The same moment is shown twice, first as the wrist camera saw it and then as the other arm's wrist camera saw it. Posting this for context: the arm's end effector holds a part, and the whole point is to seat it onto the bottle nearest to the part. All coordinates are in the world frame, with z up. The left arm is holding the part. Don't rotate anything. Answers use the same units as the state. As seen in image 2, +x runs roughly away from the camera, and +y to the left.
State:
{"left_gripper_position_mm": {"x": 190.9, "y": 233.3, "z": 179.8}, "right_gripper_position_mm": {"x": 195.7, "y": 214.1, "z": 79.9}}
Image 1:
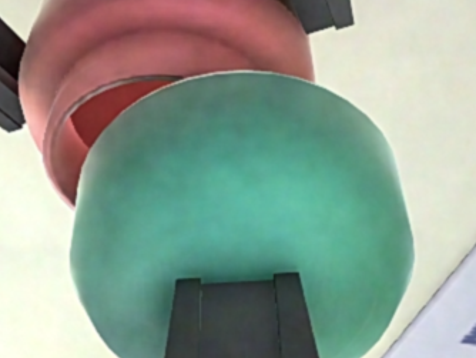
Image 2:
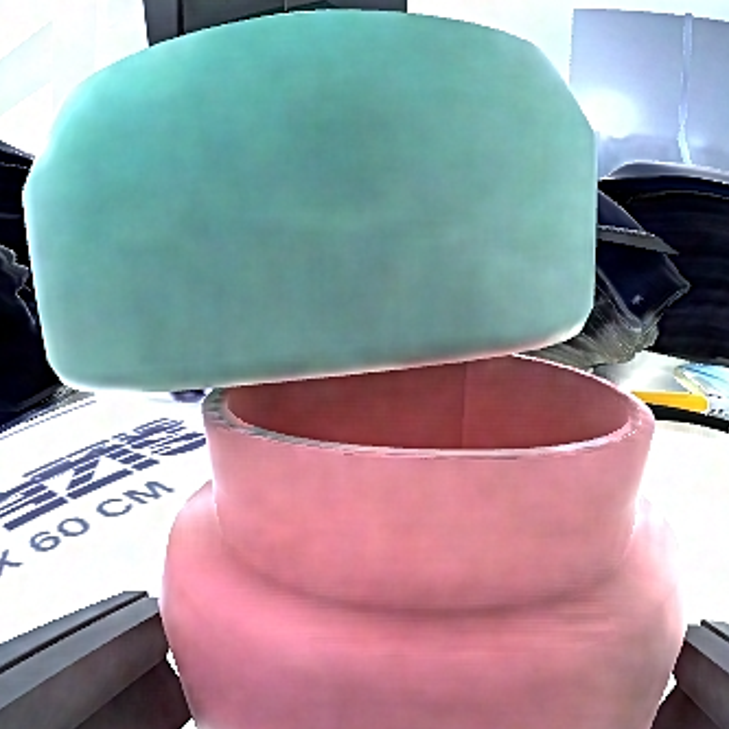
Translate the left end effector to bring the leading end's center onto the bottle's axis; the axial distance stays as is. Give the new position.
{"x": 181.3, "y": 217.4, "z": 179.8}
